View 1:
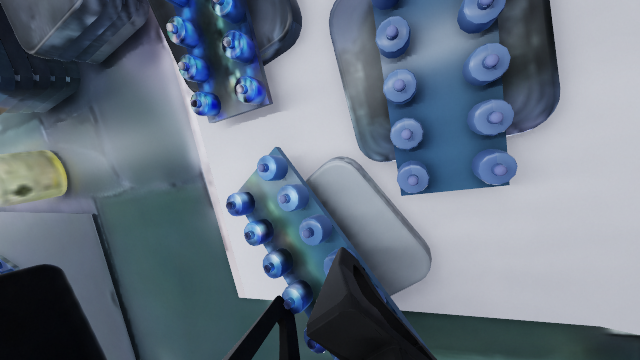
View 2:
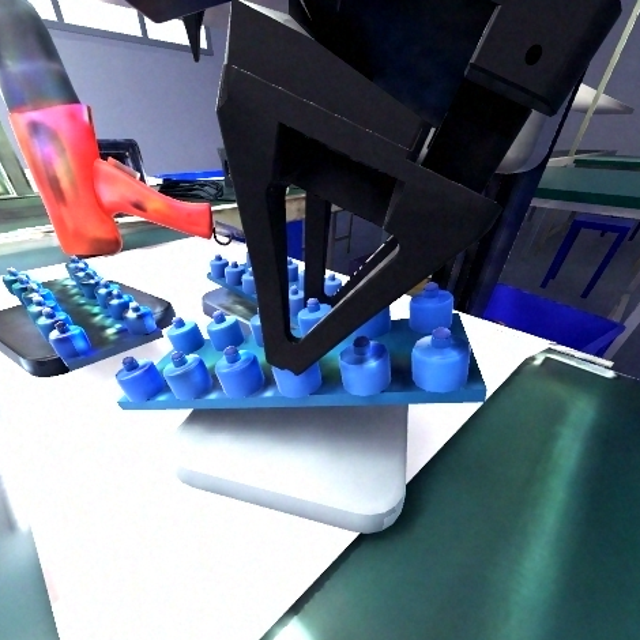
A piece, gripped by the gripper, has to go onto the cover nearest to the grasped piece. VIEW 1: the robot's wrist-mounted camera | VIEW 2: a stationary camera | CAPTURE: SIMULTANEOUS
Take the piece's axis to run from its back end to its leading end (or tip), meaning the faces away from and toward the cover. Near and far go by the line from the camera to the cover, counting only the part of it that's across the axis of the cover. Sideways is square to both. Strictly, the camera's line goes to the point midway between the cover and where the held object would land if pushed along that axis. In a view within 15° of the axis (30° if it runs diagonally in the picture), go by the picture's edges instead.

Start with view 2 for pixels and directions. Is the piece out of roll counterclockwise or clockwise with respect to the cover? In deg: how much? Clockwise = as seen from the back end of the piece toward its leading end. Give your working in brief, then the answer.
Across its leading end, its midline runs from (157, 376) to (469, 356)
Matched to the cover, that would run from (161, 371) to (471, 362)
So it's rolled about 3° counterclockwise
=> Counterclockwise, 3°

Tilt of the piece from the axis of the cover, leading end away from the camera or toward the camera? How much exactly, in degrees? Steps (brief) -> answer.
Leading end at (287, 367)
10 mm back along its center line: (282, 351)
If it were straight, that would be at (287, 351)
The difference has a component of 0.7 px away from the camera
At about 1.1 px/mm, that's 0.7 / 1.1 = 0.6 mm
Its back end leans asin(0.6 / 10) = 3° that way, so its leading end points toward the camera
=> Toward, 3°

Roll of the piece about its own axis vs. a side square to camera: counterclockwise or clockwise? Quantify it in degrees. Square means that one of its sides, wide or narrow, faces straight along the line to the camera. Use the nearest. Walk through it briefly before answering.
Across its leading end, its midline runs from (157, 376) to (469, 356)
Square to the camera, that would run from (129, 415) to (441, 322)
So it's rolled about 24° clockwise
=> Clockwise, 24°

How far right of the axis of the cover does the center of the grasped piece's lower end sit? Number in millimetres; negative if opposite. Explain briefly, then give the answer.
Leading end at (287, 367), cover at (303, 402)
Gap along the axis ≈ 24.5 mm
Pushed straight on, it lands at (288, 402)
Its miss has a component of 14.9 px left
Scale that way ≈ 1.76 px/mm
Offset = 14.9 / 1.76 = 8.5 mm
=> -8.5

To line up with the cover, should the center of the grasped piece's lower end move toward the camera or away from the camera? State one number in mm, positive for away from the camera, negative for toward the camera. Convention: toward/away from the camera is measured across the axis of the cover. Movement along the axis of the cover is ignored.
0.3

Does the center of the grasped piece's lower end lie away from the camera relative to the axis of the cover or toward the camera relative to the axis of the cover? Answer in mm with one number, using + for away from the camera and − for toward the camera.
-0.3

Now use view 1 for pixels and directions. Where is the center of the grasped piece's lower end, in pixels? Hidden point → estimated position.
(315, 257)

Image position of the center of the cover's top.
(334, 248)

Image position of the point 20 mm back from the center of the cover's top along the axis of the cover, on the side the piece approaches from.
(326, 261)

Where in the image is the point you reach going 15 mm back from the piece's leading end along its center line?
(304, 264)

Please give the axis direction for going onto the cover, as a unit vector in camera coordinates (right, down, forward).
[0.33, -0.23, 0.91]

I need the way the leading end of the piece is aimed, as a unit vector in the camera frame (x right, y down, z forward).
[0.48, -0.04, 0.88]

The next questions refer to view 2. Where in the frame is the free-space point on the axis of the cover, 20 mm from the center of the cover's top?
(304, 374)

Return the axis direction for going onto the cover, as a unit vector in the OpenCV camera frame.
[-0.01, 0.76, 0.65]

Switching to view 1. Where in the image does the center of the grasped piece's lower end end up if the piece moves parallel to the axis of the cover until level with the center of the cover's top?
(325, 242)

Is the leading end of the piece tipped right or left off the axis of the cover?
Right
